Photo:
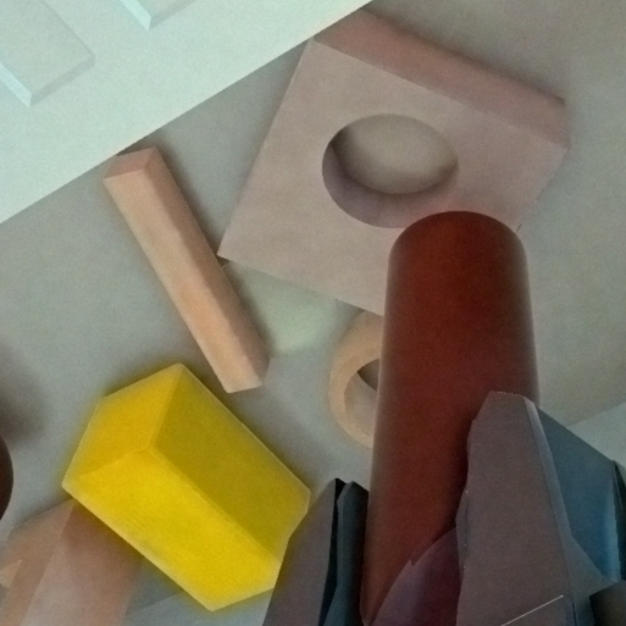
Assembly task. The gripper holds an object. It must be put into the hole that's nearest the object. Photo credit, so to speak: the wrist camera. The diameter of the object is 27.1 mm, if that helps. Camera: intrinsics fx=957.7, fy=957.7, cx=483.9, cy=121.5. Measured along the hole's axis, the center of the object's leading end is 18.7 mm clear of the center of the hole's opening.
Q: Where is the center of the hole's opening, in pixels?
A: (390, 173)
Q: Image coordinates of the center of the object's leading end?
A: (458, 262)
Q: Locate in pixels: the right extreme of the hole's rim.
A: (459, 179)
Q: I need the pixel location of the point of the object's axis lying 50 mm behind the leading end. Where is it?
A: (459, 487)
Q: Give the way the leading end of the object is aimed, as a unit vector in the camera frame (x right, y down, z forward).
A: [-0.03, -0.56, 0.83]
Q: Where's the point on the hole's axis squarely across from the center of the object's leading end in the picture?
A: (382, 227)
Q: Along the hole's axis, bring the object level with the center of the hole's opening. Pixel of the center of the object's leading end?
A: (460, 206)
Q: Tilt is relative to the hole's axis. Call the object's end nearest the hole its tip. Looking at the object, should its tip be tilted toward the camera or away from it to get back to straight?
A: away
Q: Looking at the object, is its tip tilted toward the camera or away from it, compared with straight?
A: toward
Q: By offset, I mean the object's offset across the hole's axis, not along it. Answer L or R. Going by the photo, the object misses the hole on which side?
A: R
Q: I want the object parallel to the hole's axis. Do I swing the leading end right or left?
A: Right
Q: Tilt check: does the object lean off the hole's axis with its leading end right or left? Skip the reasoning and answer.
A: Left
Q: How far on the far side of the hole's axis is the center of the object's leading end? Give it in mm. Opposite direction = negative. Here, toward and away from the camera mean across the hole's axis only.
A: 7
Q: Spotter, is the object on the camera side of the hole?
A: No
